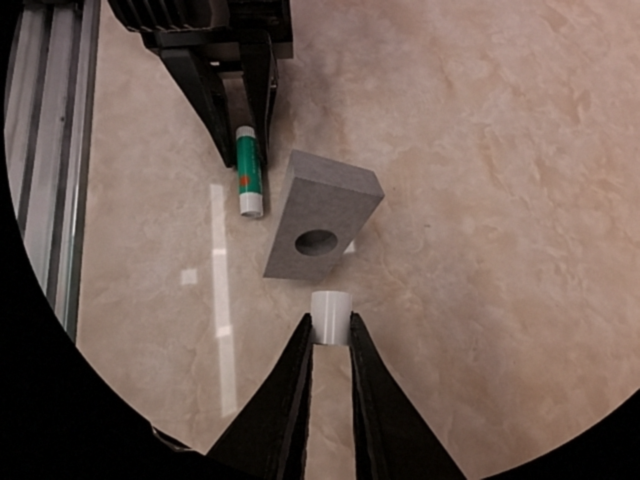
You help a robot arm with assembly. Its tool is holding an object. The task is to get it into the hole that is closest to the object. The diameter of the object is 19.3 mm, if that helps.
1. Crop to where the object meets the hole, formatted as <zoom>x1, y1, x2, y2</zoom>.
<zoom>210, 160, 430, 380</zoom>
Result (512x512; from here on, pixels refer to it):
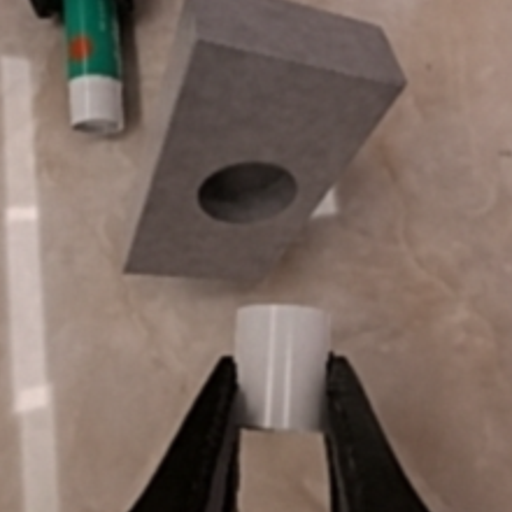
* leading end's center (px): [283, 313]
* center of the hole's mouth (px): [247, 195]
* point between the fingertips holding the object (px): [281, 375]
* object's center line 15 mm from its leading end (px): [281, 390]
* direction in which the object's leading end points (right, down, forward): [0.05, -0.91, 0.40]
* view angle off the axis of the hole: 53°
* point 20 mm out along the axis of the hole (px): [257, 264]
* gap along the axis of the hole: 32.5 mm
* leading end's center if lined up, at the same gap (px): [265, 316]
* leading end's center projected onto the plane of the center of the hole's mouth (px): [263, 192]

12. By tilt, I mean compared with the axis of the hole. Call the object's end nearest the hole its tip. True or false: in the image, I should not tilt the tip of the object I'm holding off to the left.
False

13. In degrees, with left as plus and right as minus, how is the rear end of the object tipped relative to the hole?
+11°

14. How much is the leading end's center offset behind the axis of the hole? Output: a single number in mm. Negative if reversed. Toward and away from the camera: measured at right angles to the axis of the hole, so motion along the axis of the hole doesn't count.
-0.2

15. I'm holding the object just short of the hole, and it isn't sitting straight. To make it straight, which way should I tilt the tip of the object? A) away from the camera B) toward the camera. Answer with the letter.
A

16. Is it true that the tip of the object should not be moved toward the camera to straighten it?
Yes
